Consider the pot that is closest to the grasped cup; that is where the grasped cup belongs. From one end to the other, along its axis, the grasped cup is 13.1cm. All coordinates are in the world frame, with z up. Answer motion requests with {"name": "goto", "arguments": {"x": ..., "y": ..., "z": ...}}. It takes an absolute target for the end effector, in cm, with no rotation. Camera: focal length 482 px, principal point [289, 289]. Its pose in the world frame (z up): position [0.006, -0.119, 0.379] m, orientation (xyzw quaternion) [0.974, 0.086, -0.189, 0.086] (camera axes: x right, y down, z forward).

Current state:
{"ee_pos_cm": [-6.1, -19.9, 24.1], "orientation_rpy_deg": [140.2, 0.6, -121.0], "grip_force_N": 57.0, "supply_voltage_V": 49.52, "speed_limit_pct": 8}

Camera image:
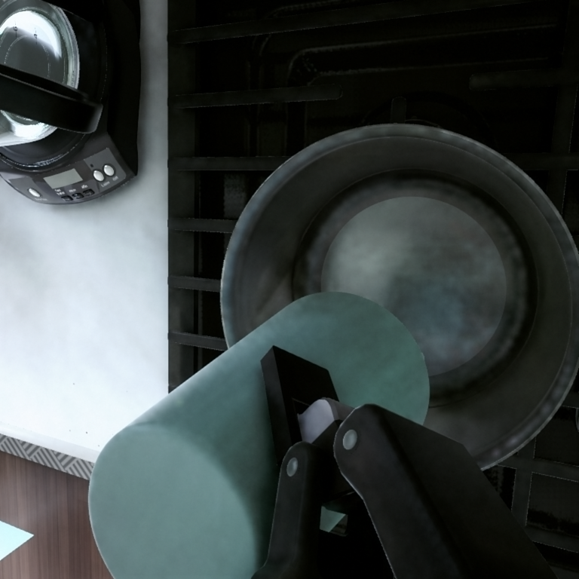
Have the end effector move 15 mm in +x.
{"name": "goto", "arguments": {"x": -4.6, "y": -19.9, "z": 24.1}}
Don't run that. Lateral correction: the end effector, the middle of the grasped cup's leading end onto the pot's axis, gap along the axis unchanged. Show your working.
Now at [-6.1, -19.9, 24.1]
Move by [0.7, 3.2, 0.0]
x: -6.1 + 0.7 = -5.4
y: -19.9 + 3.2 = -16.7
z: 24.1 + 0.0 = 24.1
=> {"name": "goto", "arguments": {"x": -5.4, "y": -16.7, "z": 24.1}}
